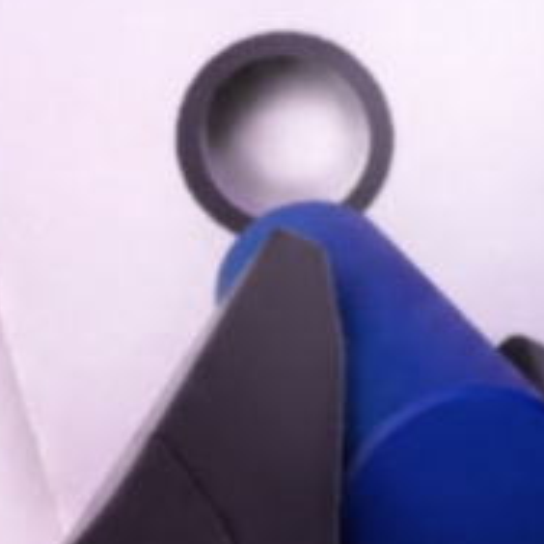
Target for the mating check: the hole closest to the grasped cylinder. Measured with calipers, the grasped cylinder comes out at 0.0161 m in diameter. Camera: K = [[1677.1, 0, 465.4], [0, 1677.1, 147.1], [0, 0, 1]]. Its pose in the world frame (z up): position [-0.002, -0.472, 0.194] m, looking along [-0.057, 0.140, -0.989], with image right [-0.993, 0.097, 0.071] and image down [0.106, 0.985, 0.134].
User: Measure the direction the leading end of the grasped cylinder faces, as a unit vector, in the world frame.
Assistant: [0.20, -0.08, -0.98]
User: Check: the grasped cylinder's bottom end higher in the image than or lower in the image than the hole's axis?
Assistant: lower
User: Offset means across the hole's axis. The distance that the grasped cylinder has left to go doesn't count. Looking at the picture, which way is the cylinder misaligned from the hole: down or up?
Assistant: Down
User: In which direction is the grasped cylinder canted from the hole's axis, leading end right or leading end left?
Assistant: left
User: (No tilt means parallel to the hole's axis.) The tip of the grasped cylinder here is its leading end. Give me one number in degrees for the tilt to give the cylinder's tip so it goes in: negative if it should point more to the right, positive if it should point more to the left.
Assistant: -12°
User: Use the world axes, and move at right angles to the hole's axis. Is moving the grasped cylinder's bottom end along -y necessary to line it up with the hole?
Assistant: yes
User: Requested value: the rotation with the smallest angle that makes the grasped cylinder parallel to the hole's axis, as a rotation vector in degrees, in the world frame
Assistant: [5, 12, 0]
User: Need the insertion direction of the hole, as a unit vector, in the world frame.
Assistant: [0.00, 0.00, -1.00]
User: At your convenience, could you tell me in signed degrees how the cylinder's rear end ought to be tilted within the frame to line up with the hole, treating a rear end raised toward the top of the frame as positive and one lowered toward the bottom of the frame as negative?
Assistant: +4°
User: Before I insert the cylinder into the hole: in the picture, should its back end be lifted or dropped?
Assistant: Lifted
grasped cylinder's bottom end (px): (308, 291)
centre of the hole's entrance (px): (285, 139)
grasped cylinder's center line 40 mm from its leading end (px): (429, 463)
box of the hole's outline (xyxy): [200, 54, 369, 223]
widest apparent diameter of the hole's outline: 170 px
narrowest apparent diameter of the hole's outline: 167 px
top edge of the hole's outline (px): (283, 54)
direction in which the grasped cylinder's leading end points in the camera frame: [-0.28, -0.19, 0.94]
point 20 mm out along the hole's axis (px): (277, 168)
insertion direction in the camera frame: [-0.07, -0.13, 0.99]
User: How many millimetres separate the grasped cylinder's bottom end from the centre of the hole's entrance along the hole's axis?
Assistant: Hard to tell from nearly end-on: about 26 to 44 mm. A side view would settle it.
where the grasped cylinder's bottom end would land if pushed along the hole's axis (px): (314, 230)
